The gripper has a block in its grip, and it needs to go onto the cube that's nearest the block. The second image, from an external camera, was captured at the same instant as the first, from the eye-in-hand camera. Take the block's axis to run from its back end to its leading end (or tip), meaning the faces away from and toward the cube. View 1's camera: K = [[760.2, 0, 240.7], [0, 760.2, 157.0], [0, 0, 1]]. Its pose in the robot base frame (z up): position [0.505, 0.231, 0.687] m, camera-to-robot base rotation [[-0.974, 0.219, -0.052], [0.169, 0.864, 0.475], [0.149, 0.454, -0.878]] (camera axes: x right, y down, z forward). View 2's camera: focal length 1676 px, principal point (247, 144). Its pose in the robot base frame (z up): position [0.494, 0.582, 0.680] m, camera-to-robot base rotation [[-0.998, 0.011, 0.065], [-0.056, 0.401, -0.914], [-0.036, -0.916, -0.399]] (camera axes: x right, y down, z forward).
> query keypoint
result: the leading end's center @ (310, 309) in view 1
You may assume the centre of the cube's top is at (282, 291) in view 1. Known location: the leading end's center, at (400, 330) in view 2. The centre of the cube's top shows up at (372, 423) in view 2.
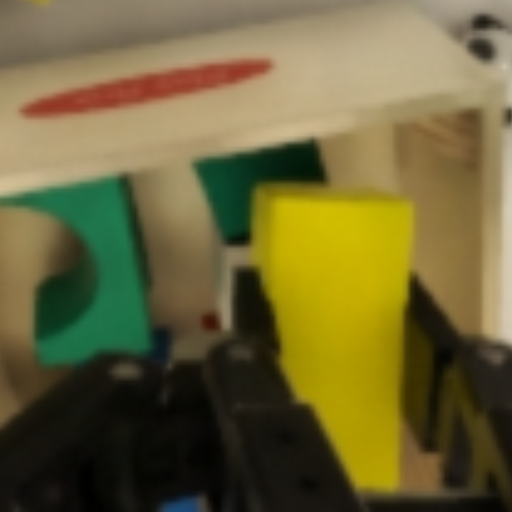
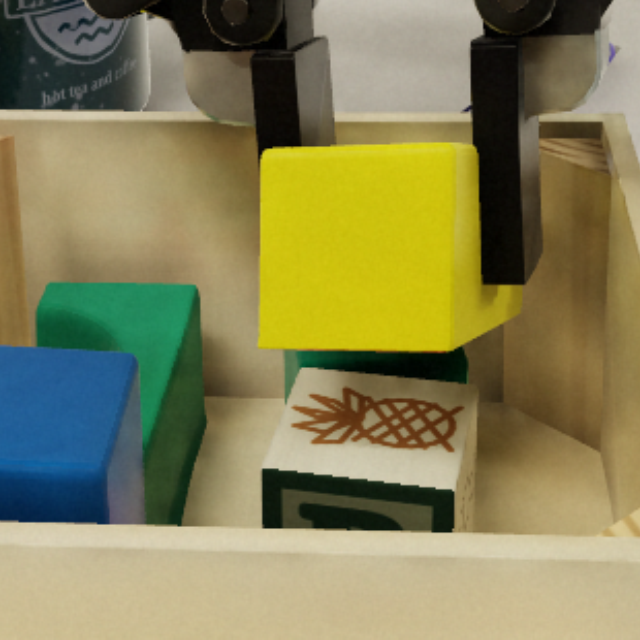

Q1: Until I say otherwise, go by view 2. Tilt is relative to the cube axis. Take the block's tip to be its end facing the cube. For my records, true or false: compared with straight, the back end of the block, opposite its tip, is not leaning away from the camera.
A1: False
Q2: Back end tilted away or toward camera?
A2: away
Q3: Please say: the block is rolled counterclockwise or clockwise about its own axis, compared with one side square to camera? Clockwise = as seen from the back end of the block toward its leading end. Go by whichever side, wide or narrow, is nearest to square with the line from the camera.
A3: clockwise
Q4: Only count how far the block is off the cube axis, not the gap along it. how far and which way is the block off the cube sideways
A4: 4.4 mm right
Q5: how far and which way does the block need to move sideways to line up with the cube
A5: 4.4 mm left
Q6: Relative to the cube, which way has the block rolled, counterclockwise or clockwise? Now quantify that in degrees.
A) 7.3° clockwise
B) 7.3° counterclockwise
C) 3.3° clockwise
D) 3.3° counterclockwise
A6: C
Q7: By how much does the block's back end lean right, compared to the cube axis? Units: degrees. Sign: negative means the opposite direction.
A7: -1.0
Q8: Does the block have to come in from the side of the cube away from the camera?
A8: Yes
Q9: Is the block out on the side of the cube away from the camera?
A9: Yes
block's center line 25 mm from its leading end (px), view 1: (328, 341)
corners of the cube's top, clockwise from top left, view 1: (223, 244), (346, 236), (336, 333), (222, 343)
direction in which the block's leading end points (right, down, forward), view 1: [-0.06, -0.06, 1.00]
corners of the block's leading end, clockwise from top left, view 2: (254, 350), (358, 312), (522, 314), (454, 353)
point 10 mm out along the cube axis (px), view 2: (372, 368)
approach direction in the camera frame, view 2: [0.04, 0.92, 0.40]
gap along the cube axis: 14.3 mm
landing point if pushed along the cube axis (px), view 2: (400, 408)
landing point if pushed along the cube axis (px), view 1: (297, 273)
